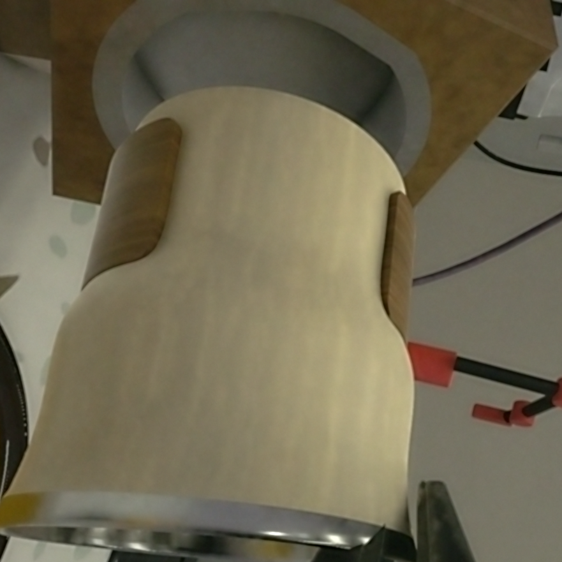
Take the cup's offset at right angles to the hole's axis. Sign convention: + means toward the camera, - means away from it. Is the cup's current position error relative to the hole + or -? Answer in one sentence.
The error is +.
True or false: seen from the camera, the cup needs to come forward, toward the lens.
False
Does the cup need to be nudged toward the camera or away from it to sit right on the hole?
Away from it
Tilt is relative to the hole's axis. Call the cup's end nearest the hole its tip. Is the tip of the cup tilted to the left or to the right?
The tip is tilted to the right.
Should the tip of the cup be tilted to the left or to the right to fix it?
The tip should be tilted to the left.
